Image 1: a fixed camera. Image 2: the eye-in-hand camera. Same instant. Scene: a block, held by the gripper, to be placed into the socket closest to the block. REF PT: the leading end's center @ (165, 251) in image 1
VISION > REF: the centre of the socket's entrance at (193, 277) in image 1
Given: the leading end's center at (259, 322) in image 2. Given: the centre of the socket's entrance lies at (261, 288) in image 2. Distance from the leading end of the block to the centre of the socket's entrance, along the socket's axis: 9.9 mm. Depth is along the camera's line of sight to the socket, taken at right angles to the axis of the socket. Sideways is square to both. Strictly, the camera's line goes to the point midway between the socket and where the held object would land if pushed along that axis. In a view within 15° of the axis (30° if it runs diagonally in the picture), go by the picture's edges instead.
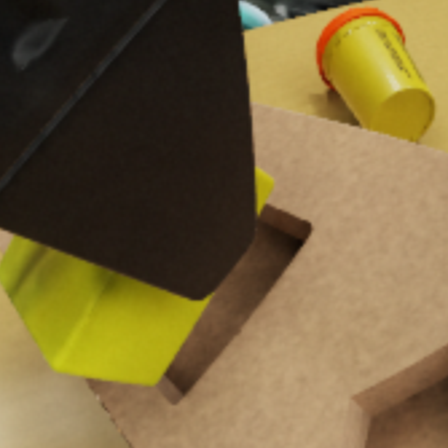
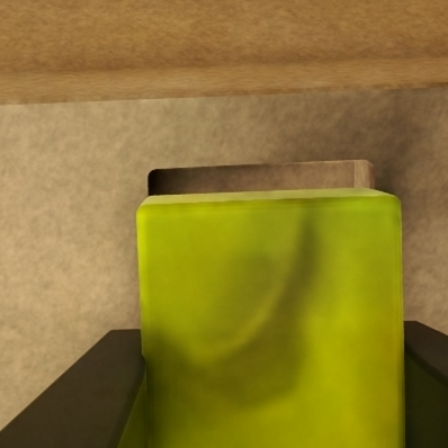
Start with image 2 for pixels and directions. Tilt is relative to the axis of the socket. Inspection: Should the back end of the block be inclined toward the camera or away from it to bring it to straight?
The back end should be inclined 11° away from the camera.
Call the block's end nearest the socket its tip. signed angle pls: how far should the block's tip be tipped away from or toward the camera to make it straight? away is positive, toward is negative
-11°
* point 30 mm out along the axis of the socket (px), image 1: (64, 173)
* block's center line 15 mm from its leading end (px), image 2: (275, 354)
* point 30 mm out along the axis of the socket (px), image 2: (304, 399)
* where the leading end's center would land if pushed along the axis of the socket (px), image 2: (248, 291)
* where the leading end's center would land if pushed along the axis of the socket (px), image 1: (201, 280)
